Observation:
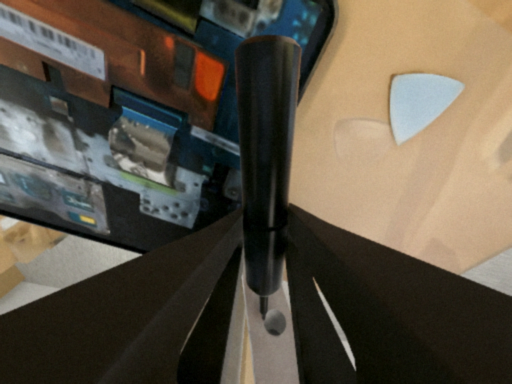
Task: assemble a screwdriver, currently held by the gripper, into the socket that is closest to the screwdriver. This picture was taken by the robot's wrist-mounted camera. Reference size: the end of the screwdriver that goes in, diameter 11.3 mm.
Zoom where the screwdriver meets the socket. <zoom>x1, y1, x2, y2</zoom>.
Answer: <zoom>210, 260, 310, 360</zoom>
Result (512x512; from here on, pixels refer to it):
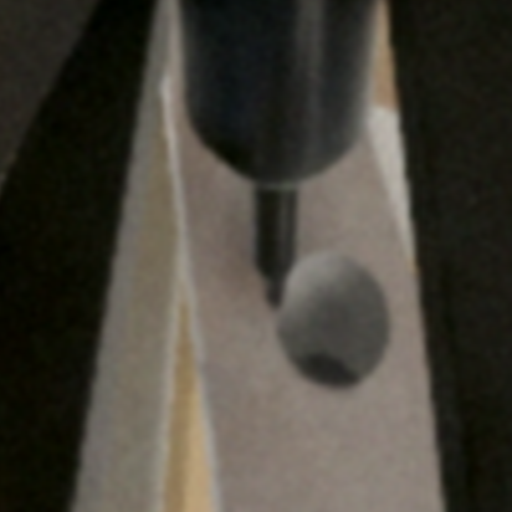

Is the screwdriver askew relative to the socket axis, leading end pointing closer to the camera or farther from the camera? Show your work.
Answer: Leading end at [274, 307]
30 mm back along its center line: [276, 139]
If it were straight, that would be at [278, 174]
The difference has a component of 35.3 px farther from the camera
At about 10.09 px/mm, that's 35.3 / 10.09 = 3.5 mm
Its tail end leans asin(3.5 / 30) = 7° that way, so its leading end points closer to the camera
Answer: closer

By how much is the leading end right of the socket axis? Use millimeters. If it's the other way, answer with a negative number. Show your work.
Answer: Leading end at [274, 307], socket at [331, 316]
Gap along the axis ≈ 2.0 mm
Pushed straight in, it lands at [273, 314]
Its miss has a component of 58.4 px left
Scale that way ≈ 8.53 px/mm
Offset = 58.4 / 8.53 = 6.8 mm
Answer: -6.8
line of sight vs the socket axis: 21°
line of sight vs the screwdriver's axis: 27°
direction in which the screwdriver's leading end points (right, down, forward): [0.01, 0.90, 0.44]
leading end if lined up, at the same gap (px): [332, 308]
